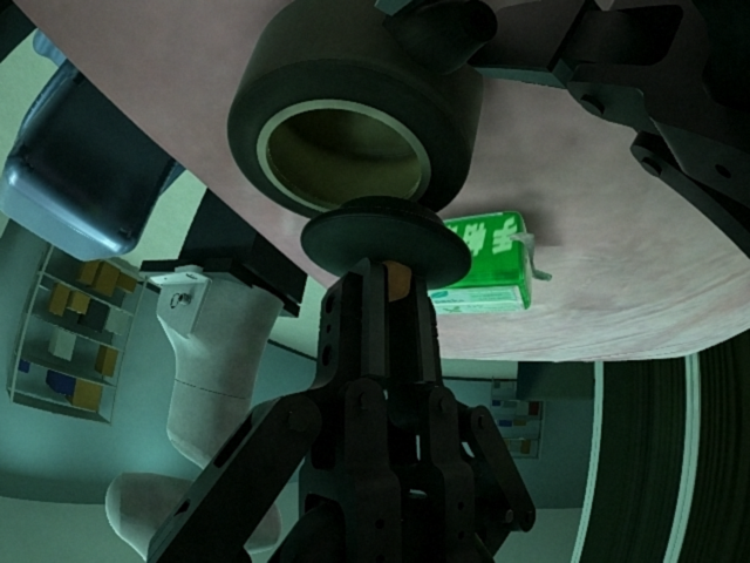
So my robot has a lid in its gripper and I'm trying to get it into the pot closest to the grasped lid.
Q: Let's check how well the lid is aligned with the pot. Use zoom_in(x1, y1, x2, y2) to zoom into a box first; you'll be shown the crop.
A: zoom_in(200, 0, 650, 450)
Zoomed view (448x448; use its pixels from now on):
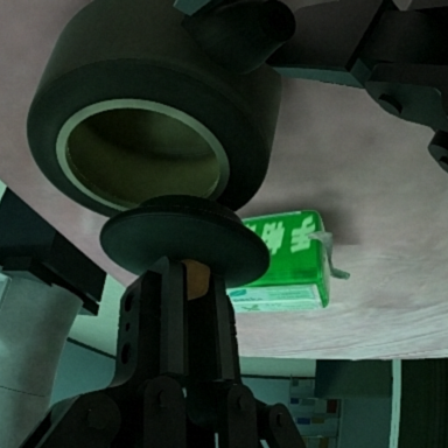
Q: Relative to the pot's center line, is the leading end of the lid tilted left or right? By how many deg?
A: 1° right
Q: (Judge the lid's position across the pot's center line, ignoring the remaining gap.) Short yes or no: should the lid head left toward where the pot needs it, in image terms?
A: Yes
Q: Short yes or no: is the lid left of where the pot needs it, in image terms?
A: No
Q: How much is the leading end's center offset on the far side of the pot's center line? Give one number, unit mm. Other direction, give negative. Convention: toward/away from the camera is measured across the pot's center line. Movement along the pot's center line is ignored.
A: 15.9
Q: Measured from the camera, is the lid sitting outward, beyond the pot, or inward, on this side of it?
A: Outward
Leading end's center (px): x=188, y=227
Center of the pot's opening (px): x=140, y=169
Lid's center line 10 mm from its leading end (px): x=184, y=251
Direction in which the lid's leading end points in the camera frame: [0.16, -0.93, 0.34]
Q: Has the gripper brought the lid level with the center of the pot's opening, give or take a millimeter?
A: No
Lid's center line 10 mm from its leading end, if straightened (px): x=185, y=251
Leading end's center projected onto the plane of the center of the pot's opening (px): x=191, y=205
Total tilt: 2°
